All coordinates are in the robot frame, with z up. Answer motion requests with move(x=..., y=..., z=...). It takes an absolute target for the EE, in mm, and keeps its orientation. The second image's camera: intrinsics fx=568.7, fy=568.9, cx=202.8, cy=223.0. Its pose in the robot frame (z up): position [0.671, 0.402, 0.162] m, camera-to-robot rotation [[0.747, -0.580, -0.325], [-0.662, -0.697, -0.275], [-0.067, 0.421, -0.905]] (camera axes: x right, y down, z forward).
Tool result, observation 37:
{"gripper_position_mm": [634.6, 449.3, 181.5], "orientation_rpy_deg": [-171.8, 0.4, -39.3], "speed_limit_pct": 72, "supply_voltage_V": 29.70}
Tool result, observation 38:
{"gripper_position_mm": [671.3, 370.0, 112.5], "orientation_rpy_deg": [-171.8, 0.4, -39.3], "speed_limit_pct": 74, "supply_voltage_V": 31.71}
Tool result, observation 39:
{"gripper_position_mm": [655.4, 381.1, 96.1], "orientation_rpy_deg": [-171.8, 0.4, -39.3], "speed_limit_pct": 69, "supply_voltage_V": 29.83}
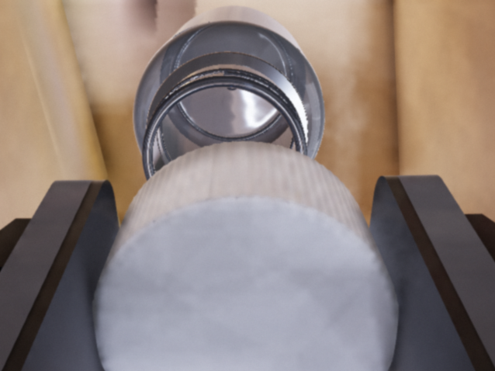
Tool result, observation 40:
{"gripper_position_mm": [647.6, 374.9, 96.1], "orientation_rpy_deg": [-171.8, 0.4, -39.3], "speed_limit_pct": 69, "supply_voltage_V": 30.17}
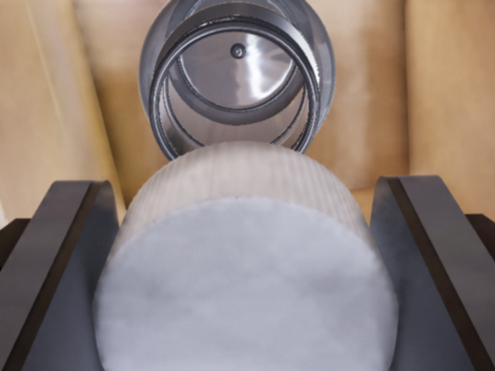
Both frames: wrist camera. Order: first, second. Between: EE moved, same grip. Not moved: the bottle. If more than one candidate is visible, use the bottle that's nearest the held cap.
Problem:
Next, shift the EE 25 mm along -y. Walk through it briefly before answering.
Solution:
Now at [647.6, 374.9, 96.1]
Move by [0.0, -25.0, 0.0]
x: 647.6 + 0.0 = 647.6
y: 374.9 - 25.0 = 349.9
z: 96.1 + 0.0 = 96.1
Answer: move(x=647.6, y=349.9, z=96.1)
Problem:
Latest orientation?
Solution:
[-171.8, 0.4, -39.3]
